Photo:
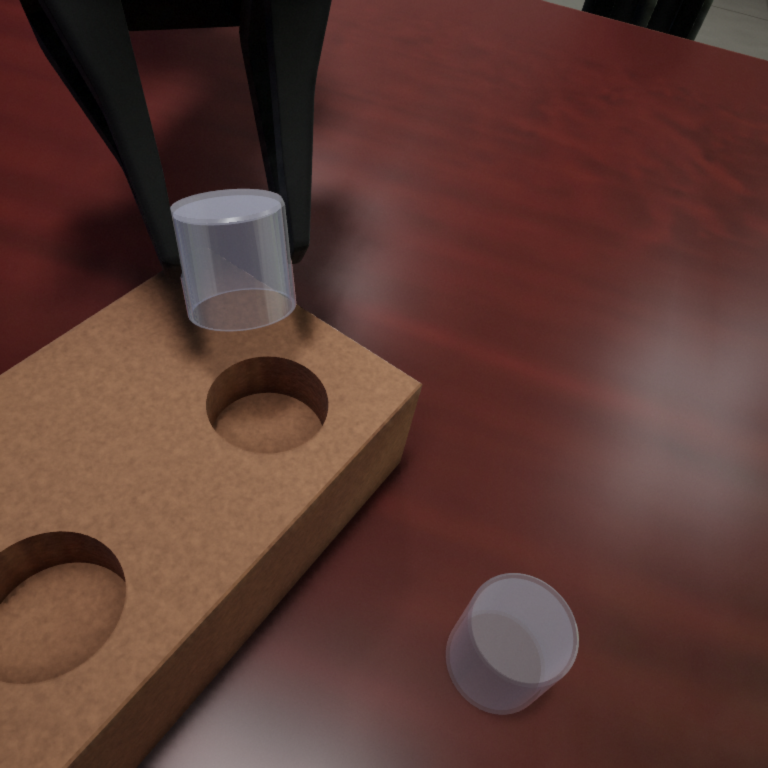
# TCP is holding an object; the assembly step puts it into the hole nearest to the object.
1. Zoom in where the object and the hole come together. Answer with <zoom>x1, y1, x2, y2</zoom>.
<zoom>90, 130, 460, 500</zoom>
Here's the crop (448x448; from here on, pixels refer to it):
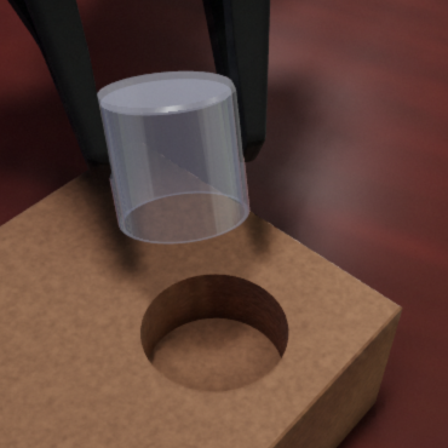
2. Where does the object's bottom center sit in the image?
[184, 216]
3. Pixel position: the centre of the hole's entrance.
[215, 329]
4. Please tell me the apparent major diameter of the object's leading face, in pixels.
132 px
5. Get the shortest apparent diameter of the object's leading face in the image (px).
51 px
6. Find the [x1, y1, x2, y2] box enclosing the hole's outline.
[140, 274, 288, 391]
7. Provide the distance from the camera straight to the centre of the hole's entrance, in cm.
16.2 cm
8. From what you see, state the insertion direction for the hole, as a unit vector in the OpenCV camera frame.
[-0.13, 0.62, 0.77]
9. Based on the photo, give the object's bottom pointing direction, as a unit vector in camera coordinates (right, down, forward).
[0.03, 0.86, 0.50]
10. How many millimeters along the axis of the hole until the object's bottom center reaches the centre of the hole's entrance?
14.1 mm
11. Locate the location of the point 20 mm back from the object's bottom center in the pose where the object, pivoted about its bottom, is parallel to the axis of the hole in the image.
[181, 135]
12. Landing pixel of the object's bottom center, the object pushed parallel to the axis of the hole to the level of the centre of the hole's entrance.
[186, 263]
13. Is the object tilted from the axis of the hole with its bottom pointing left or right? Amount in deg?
right, 6 deg
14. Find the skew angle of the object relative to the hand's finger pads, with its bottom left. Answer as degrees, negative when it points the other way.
0
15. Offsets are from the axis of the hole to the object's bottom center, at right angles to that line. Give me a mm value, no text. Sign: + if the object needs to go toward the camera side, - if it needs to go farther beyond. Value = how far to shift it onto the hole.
17.2
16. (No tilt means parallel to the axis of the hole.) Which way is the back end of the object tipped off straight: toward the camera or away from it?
The back end is tipped away from the camera.
